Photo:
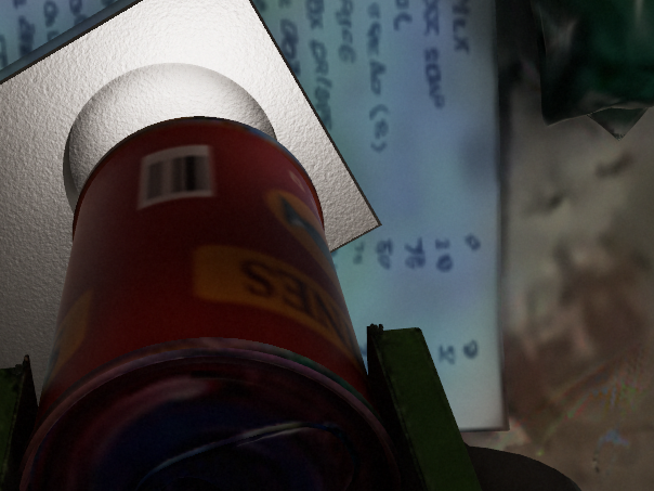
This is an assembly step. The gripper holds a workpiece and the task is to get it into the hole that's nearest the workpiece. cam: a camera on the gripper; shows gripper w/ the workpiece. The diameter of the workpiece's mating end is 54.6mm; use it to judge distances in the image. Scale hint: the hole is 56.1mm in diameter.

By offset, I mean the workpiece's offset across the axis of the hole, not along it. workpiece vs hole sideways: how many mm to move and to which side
5.7 mm, left
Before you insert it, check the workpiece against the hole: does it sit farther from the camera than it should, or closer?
Farther
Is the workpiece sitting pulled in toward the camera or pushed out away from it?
Pushed out away from the camera, 3.0 mm.
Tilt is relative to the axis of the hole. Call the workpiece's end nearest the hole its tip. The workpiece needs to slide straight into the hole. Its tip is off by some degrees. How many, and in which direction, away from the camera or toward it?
7.8 degrees, toward the camera.
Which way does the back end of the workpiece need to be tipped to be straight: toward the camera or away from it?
The back end needs to be tipped toward the camera.
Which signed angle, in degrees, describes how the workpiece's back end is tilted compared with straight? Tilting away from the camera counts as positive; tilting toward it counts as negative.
+7.8°
